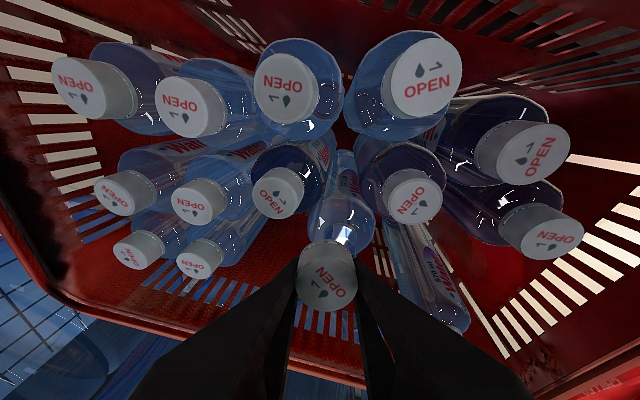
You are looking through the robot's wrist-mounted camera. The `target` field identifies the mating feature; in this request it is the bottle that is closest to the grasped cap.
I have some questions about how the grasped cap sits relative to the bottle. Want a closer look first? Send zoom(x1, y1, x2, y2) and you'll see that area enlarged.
zoom(270, 190, 400, 320)
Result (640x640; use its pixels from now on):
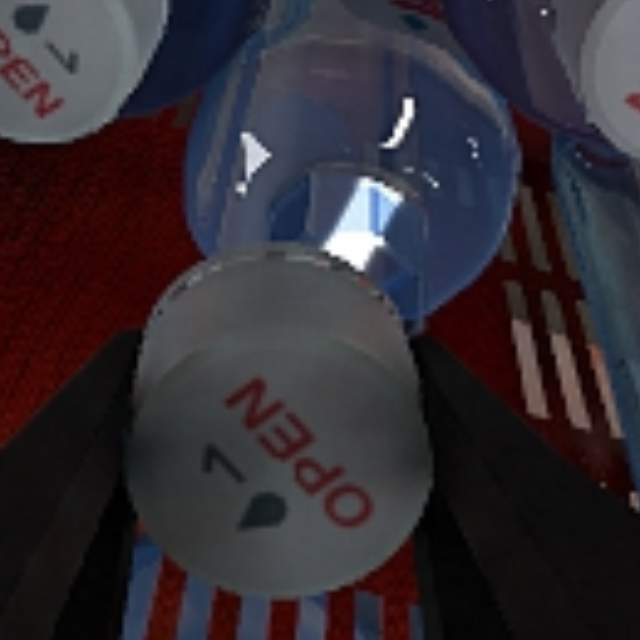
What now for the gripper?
Tilt the grasped cap's back end 6° left and 14° to the far side, pivoting on its leading end. Shift the grasped cap 8 mm right and 12 mm to the far side. Then slide it straight on.
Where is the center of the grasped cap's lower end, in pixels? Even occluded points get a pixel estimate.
[274, 365]
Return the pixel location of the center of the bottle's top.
[341, 299]
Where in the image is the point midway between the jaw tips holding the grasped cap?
[275, 374]
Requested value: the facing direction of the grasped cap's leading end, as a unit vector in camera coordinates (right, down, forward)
[0.01, -0.22, 0.98]
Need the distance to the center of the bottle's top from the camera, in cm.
14.7 cm
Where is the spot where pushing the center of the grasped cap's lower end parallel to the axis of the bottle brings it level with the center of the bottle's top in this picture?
[292, 228]
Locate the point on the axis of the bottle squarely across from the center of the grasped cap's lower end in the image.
[334, 446]
